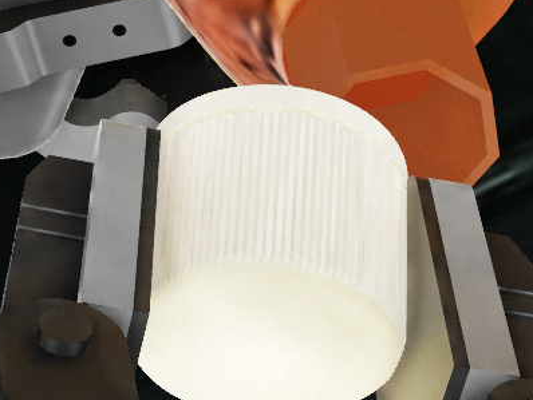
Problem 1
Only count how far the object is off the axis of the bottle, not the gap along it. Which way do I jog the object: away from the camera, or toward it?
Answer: away

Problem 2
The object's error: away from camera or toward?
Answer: Toward the camera.

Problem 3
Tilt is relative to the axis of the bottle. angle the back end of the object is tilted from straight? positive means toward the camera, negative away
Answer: -11°

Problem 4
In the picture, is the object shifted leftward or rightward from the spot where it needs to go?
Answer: It's shifted leftward.

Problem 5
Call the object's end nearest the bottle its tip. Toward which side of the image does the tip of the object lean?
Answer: Right

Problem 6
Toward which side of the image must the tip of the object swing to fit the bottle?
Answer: Left

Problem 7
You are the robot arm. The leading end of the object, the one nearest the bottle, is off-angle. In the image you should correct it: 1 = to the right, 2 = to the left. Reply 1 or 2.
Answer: 2
